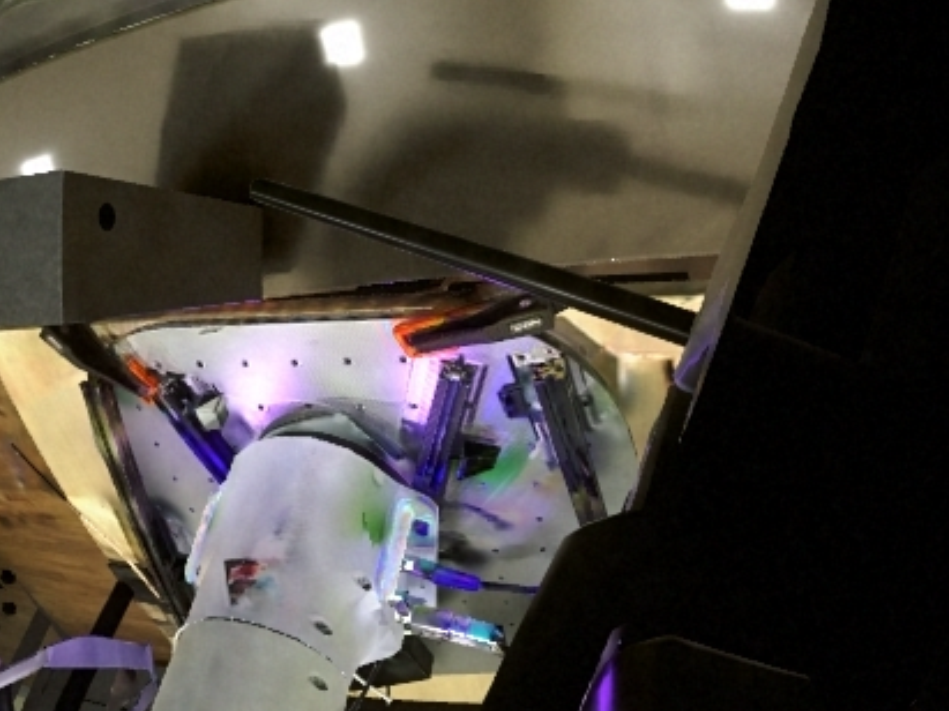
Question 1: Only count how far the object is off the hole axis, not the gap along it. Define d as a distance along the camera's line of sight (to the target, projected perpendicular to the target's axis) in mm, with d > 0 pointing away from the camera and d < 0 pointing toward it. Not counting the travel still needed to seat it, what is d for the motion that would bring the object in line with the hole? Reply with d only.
-7
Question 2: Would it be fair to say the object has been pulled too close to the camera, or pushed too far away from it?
pushed
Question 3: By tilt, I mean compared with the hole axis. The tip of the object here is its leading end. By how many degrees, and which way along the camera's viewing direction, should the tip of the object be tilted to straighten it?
13° toward the camera
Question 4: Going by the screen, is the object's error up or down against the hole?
The error is up on the screen.
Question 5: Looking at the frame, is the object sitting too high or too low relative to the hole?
Too high
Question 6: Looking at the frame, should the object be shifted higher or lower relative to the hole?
Lower
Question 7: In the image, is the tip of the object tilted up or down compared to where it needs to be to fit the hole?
up
